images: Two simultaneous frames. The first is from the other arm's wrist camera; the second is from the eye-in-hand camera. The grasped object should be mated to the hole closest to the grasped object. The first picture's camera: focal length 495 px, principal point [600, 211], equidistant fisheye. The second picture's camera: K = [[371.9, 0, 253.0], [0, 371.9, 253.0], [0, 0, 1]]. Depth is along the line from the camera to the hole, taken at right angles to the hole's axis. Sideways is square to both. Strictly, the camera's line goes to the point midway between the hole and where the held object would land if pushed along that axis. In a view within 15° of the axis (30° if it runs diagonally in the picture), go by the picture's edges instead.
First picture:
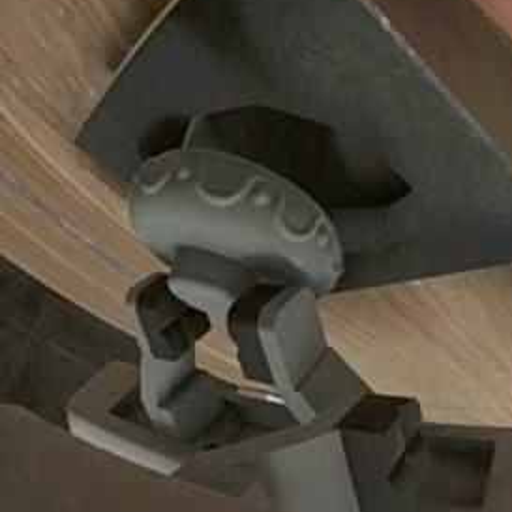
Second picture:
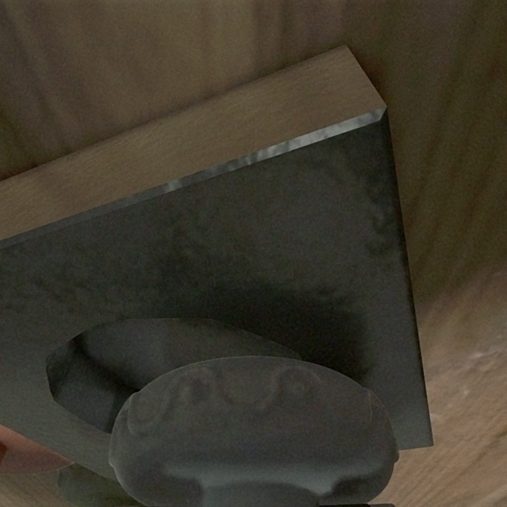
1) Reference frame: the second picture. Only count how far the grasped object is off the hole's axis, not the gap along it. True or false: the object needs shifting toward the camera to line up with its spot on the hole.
False

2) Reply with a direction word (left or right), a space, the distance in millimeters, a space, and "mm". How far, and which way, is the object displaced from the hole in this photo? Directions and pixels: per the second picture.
right 16.9 mm

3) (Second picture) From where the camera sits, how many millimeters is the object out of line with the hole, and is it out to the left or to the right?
16.9 mm, to the right
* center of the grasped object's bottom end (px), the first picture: [242, 208]
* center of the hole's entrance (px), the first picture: [294, 193]
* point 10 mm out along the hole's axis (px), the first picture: [283, 229]
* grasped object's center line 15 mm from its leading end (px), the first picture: [225, 260]
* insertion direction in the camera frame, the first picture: [-0.02, -0.86, 0.51]
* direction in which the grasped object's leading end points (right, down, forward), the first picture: [-0.01, -0.85, 0.52]
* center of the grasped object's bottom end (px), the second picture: [253, 413]
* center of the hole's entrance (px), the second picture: [185, 398]
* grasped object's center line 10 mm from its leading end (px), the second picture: [253, 458]
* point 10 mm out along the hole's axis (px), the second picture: [179, 440]
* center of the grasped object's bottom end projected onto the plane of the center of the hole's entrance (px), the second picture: [253, 398]
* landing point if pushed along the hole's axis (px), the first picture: [246, 196]
